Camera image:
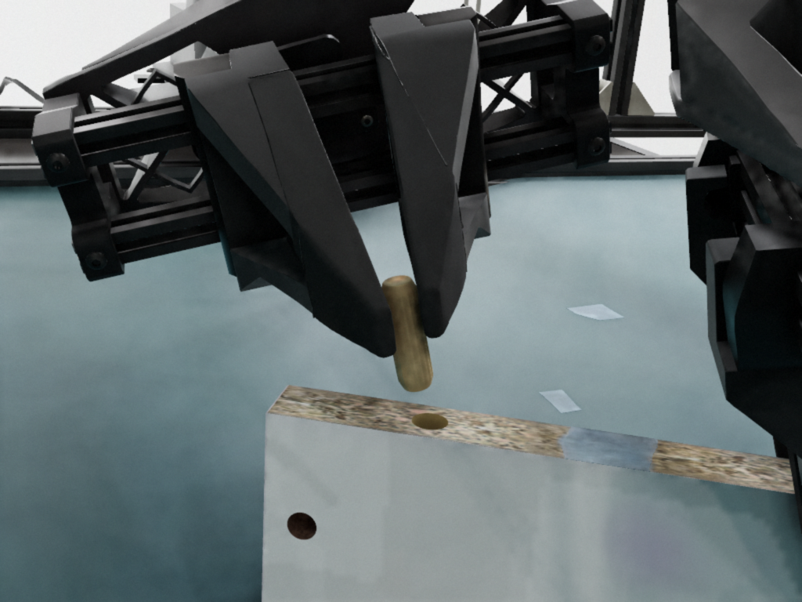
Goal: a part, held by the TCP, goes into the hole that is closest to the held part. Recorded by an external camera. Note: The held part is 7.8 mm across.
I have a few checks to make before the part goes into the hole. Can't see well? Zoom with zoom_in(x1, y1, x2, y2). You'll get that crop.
zoom_in(270, 230, 530, 490)
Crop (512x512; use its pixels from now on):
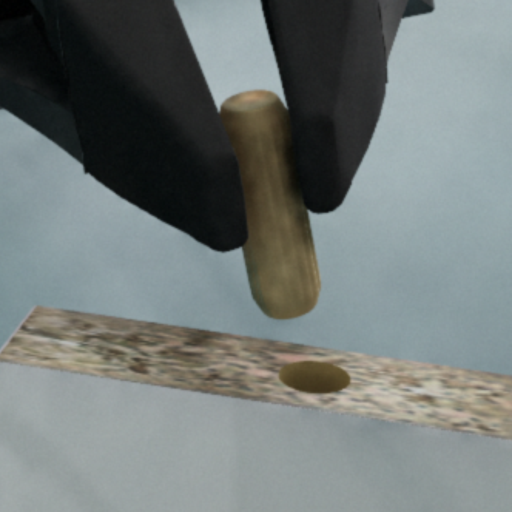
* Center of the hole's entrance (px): (314, 377)
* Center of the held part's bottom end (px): (290, 307)
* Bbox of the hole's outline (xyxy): [278, 361, 350, 394]
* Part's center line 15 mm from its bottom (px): (265, 183)
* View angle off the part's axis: 64 deg
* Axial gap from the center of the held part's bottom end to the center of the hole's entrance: 0.78 cm
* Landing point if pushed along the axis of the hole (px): (284, 370)
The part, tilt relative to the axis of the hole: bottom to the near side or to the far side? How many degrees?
Far side, 3 deg
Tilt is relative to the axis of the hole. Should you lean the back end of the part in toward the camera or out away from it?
away
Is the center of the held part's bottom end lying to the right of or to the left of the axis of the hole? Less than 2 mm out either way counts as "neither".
Left
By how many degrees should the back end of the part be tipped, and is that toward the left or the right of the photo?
15°, toward the right.
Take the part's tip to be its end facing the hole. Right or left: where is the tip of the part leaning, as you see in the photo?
right
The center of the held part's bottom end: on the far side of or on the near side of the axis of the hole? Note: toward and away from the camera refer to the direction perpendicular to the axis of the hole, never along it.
Far side
